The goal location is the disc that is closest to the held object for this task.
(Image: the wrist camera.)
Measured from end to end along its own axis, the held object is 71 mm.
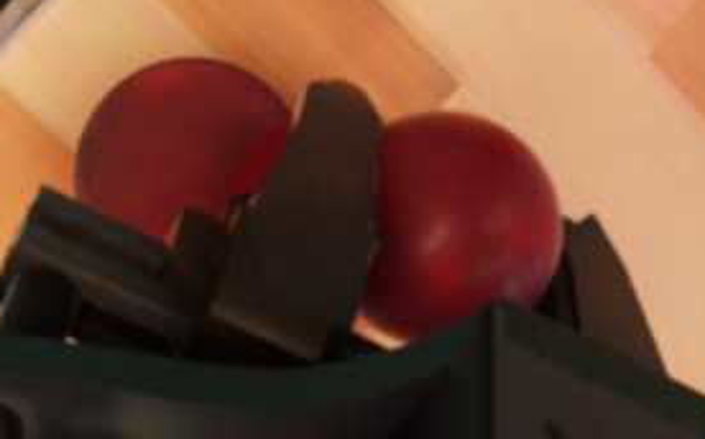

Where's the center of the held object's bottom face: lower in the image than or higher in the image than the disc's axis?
lower
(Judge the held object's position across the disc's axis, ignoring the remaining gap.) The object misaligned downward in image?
Yes
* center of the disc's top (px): (196, 177)
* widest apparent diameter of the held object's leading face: 229 px
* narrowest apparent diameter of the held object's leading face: 220 px
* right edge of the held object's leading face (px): (439, 225)
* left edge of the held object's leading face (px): (217, 226)
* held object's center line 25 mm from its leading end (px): (374, 227)
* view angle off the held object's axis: 15 degrees
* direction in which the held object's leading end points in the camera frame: [-0.23, -0.02, 0.97]
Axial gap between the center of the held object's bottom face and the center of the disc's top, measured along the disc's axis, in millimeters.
Can't tell exactly when looking along the axis: about 0 to 19 mm. A look from the side would settle it.
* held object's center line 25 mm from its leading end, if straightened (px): (374, 228)
